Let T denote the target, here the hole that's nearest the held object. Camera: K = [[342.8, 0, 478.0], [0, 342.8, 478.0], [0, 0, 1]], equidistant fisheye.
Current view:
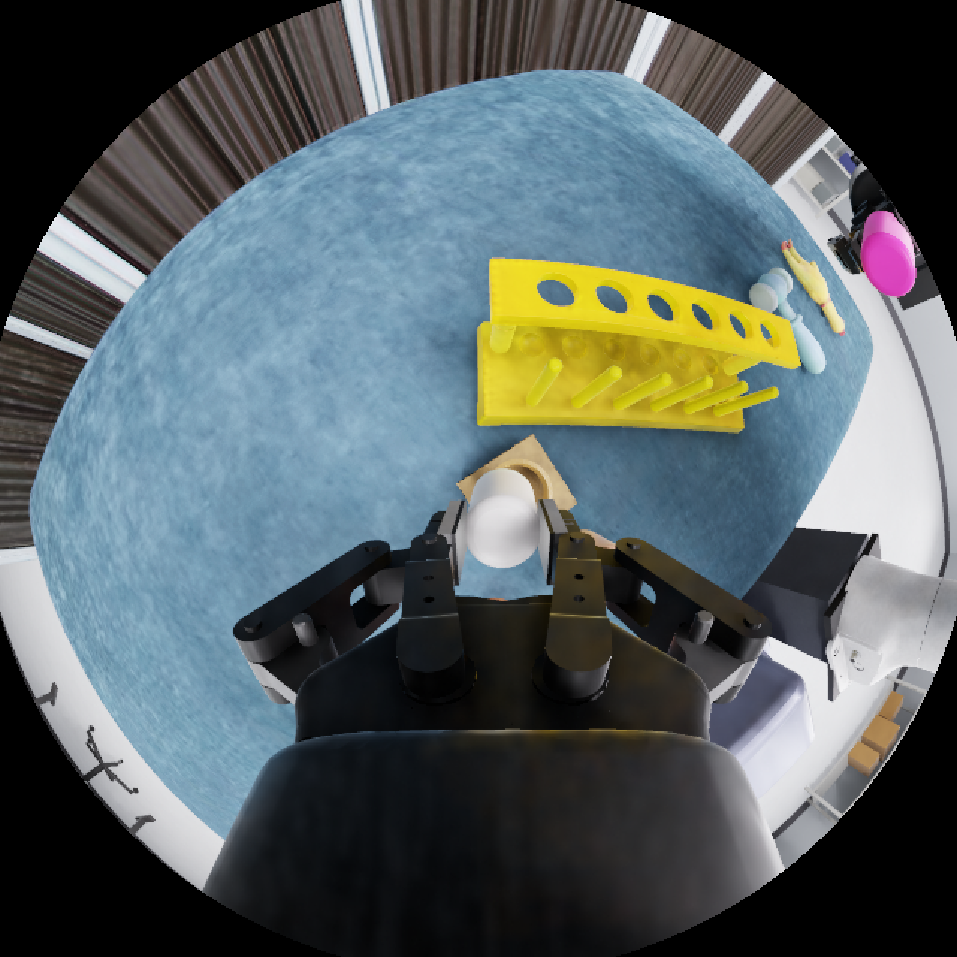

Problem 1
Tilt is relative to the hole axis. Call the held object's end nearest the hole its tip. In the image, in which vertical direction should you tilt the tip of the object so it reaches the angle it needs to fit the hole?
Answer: Down
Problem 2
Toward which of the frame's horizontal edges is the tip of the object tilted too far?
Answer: Toward the top edge
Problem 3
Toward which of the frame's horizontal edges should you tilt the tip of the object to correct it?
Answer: Toward the bottom edge
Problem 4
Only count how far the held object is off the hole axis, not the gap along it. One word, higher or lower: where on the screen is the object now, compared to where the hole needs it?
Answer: lower
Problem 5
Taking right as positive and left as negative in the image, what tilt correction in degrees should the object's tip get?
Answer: -5°
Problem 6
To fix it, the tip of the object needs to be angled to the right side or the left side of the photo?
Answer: It needs to be angled to the left side.
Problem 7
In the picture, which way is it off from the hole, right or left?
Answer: left
